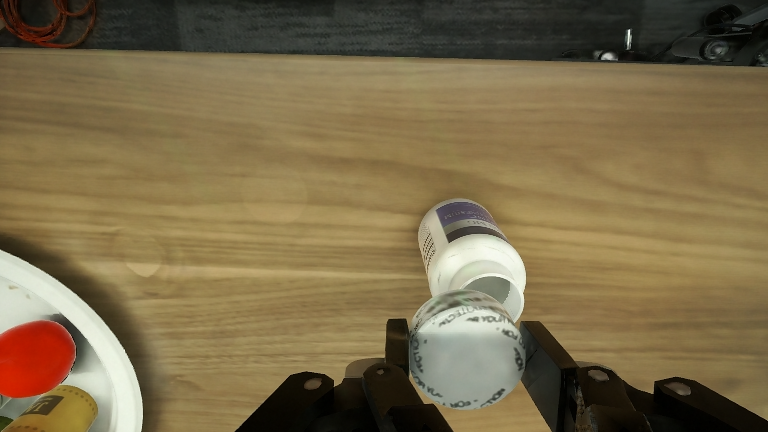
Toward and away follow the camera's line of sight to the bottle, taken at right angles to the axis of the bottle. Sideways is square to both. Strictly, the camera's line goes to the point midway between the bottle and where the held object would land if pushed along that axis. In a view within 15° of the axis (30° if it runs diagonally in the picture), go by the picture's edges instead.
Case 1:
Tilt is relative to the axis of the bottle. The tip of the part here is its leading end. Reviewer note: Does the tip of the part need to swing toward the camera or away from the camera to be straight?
The tip needs to swing 6° toward the camera.
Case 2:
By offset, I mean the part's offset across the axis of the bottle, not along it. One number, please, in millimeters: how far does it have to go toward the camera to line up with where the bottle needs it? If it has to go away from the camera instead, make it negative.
-10 mm
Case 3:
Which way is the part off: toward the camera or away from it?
Toward the camera, 10 mm.
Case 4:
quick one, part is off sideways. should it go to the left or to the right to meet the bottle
to the right
